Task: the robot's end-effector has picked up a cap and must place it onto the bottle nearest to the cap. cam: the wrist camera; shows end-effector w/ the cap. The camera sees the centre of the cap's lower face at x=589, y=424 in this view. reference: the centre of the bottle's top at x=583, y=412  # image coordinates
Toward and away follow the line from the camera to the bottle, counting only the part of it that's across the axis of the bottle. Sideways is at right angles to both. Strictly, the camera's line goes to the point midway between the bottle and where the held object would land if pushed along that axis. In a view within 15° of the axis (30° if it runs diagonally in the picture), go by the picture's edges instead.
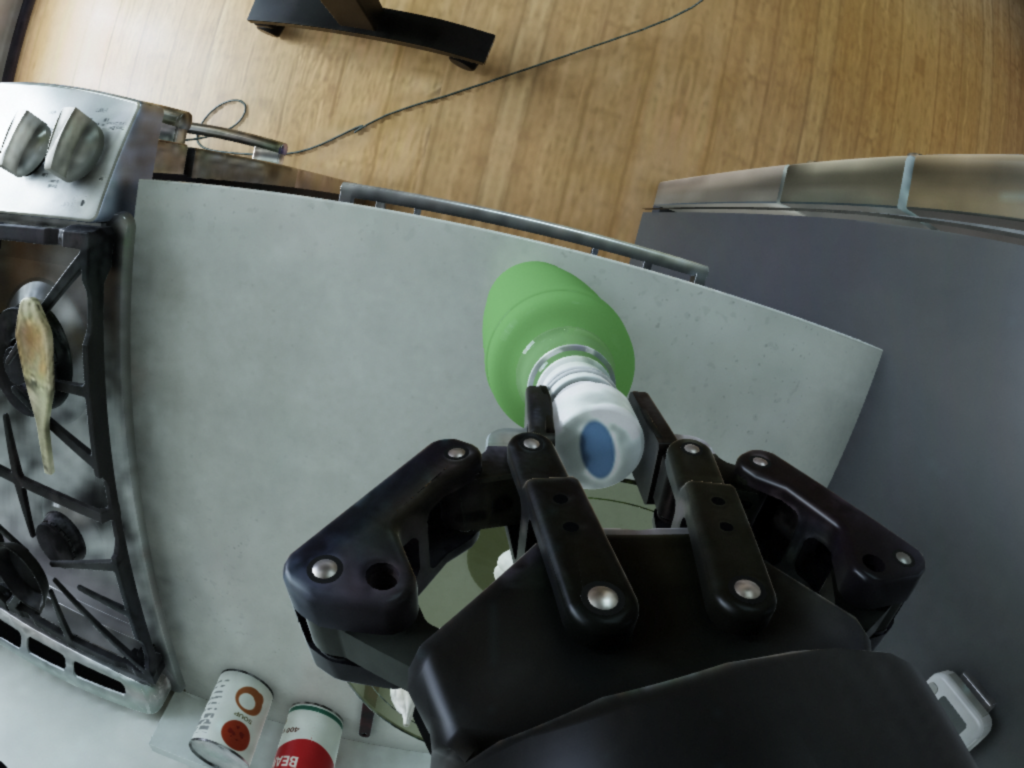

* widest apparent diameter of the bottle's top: 77 px
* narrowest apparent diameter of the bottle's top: 70 px
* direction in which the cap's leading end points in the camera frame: [-0.01, -0.39, 0.92]
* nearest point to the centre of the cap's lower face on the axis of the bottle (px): x=585, y=417

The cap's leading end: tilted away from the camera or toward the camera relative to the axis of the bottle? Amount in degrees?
toward, 2.5°

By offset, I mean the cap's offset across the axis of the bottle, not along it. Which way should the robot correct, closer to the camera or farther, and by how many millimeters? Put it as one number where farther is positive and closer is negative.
-3 mm

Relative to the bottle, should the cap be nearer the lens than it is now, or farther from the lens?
Nearer
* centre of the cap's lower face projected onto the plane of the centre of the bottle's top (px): x=587, y=420
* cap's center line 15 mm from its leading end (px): x=596, y=447
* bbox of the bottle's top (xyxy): [544, 375, 621, 447]
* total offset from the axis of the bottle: 3 mm
